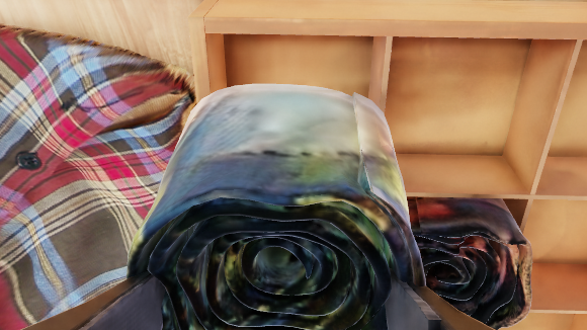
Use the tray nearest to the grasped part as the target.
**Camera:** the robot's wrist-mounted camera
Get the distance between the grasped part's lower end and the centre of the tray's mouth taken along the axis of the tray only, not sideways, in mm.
55.0
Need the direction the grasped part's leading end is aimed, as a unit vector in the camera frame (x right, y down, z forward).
[0.03, -0.60, 0.80]
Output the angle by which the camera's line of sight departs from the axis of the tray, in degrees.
24
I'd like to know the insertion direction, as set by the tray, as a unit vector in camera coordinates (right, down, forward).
[0.02, -0.51, 0.86]
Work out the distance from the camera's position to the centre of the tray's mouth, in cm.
23.6 cm
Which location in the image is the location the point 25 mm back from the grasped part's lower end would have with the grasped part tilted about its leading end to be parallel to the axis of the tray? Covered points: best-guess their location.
[285, 213]
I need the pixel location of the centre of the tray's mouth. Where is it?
[295, 119]
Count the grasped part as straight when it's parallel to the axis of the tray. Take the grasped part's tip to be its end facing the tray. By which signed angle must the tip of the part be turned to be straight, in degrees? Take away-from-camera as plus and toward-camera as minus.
+6°
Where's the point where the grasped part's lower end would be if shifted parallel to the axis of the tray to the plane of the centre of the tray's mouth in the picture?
[293, 119]
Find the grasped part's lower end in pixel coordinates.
[288, 176]
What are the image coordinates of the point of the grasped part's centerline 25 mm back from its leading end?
[284, 219]
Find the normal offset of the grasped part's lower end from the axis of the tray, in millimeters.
1.1
